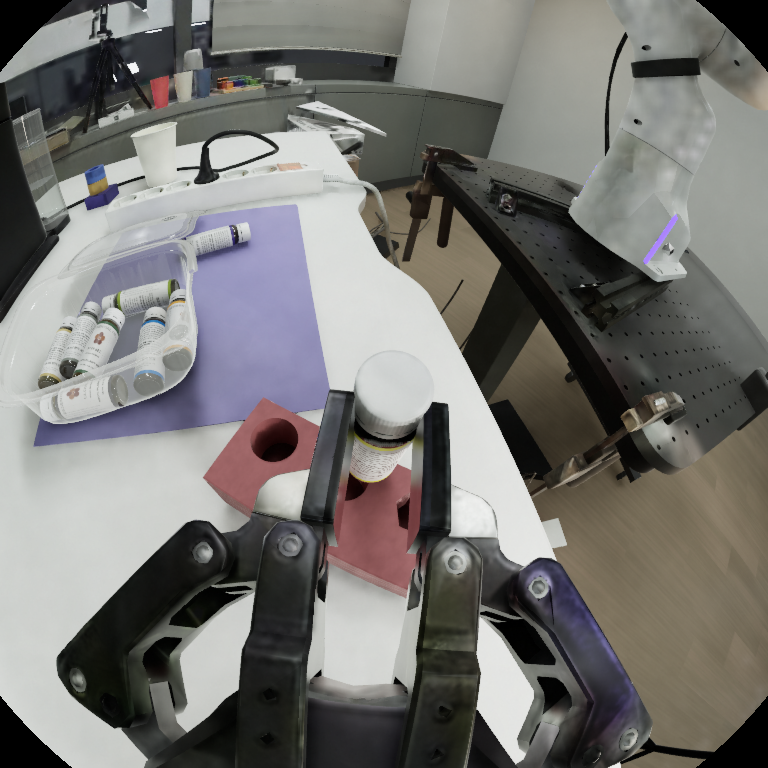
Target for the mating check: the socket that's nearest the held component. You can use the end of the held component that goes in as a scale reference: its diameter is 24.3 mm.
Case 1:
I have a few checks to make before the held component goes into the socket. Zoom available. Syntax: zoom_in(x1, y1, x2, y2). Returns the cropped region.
zoom_in(230, 310, 520, 600)
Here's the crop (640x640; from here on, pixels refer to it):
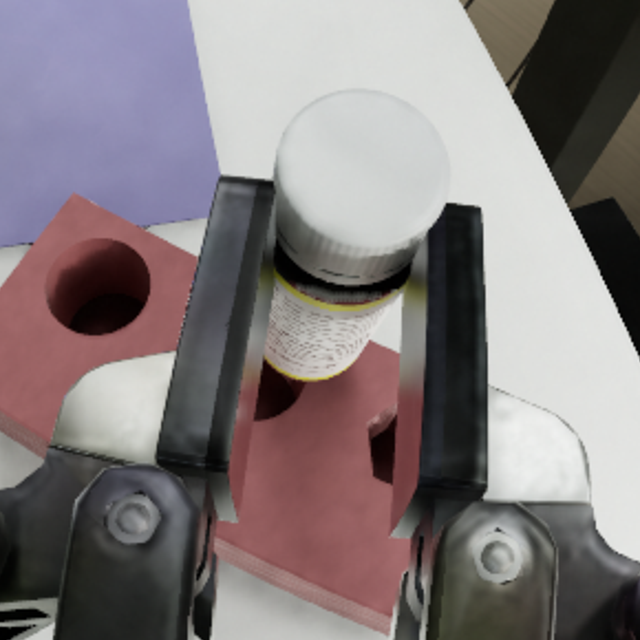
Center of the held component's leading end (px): (308, 328)
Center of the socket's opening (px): (251, 366)
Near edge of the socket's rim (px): (241, 420)
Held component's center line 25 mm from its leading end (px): (319, 295)
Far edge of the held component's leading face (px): (317, 276)
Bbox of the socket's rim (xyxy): [194, 314, 307, 421]
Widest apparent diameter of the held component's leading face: 111 px
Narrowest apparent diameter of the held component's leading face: 106 px
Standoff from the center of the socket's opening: 12.6 mm
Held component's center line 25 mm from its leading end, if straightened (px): (322, 273)
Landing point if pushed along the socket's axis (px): (303, 350)
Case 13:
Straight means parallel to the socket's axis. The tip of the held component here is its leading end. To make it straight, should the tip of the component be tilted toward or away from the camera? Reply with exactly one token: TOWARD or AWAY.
TOWARD
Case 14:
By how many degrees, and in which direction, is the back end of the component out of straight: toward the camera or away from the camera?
10°, toward the camera
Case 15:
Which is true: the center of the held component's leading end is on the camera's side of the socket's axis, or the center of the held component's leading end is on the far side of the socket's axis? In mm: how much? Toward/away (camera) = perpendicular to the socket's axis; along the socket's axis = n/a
6.1 mm to the far side
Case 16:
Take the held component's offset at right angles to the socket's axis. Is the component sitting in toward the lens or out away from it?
out
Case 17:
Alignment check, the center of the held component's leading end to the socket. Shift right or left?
Left
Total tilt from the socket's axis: 10°
